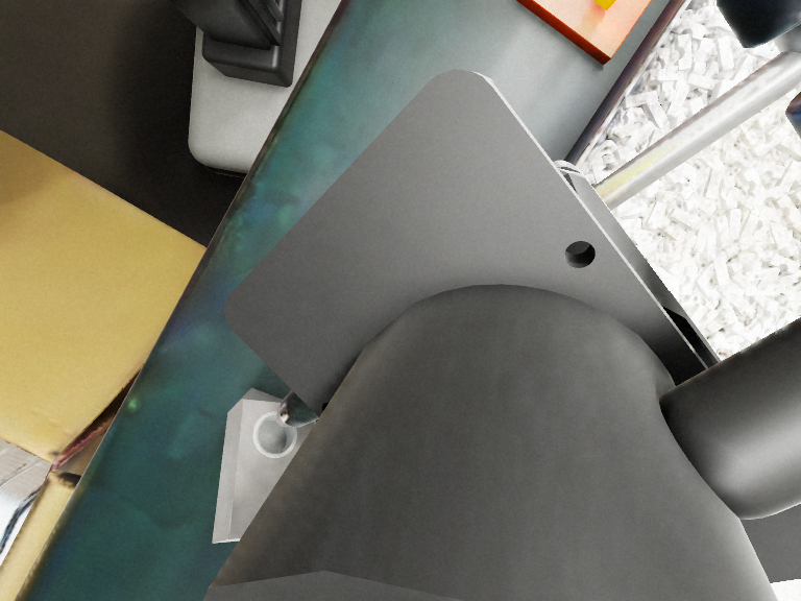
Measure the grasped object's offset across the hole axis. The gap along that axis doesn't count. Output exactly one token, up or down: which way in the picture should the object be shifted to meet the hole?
down
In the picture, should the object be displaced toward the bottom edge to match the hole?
Yes
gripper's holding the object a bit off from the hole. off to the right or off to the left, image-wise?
to the right
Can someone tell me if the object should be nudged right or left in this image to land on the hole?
It should be nudged left.
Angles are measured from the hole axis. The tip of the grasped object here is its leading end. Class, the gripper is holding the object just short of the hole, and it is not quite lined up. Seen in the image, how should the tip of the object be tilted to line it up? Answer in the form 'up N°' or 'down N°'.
up 9°
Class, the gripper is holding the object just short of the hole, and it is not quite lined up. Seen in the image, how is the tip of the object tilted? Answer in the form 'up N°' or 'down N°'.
down 9°
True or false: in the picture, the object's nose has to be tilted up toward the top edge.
True
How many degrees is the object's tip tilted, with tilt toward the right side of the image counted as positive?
-10°
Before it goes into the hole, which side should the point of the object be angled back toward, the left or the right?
It should be angled back toward the right.
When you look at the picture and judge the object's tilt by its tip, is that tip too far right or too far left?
The tip is too far left.
